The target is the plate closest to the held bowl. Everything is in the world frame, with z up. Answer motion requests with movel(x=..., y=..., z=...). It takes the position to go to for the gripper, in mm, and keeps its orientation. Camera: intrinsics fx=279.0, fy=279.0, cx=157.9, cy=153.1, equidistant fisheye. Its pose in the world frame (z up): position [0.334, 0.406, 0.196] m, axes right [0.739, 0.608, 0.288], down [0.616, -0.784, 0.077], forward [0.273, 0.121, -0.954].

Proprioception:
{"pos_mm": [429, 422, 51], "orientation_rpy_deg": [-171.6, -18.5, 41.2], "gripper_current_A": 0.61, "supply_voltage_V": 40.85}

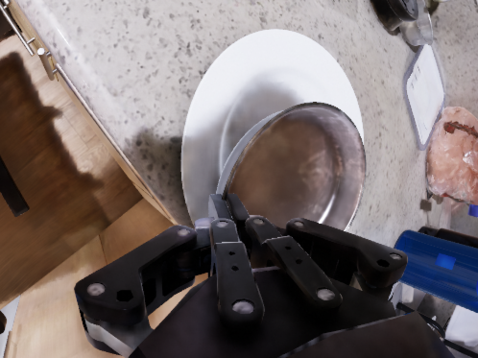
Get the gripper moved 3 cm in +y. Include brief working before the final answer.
Now at [429, 422, 51]
Move by [0, 30, 0]
x: 429 + 0 = 429
y: 422 + 30 = 452
z: 51 + 0 = 51
=> movel(x=429, y=452, z=51)
